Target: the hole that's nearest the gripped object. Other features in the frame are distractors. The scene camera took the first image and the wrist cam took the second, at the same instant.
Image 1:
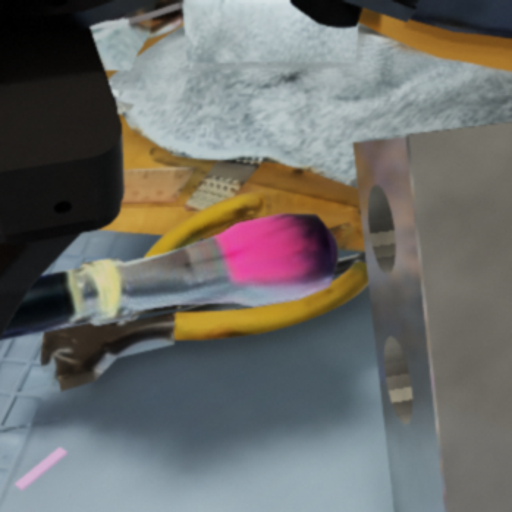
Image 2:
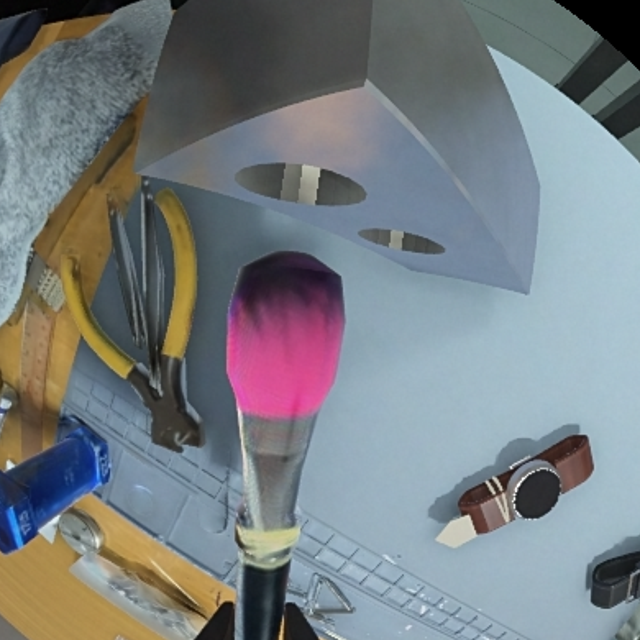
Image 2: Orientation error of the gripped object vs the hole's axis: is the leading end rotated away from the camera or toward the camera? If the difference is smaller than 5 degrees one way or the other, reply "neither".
neither
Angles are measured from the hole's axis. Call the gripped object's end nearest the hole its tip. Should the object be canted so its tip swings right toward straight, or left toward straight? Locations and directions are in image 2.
Right
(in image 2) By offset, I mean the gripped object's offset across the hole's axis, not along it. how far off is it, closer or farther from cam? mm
farther, 4.6 mm
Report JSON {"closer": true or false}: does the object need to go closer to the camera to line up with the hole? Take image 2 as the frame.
{"closer": true}
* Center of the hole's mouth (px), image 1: (381, 229)
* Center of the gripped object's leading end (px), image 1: (334, 248)
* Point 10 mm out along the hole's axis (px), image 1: (345, 235)
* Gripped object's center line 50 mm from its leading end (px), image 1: (147, 283)
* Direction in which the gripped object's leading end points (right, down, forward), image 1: [0.95, -0.18, 0.25]
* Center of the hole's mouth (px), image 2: (300, 187)
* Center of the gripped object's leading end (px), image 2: (291, 253)
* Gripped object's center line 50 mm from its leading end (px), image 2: (271, 486)
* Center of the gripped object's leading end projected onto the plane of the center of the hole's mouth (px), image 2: (300, 194)
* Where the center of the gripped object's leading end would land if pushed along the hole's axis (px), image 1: (379, 241)
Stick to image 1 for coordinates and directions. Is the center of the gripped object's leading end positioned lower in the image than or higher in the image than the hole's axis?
Lower
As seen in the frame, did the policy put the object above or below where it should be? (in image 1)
Below
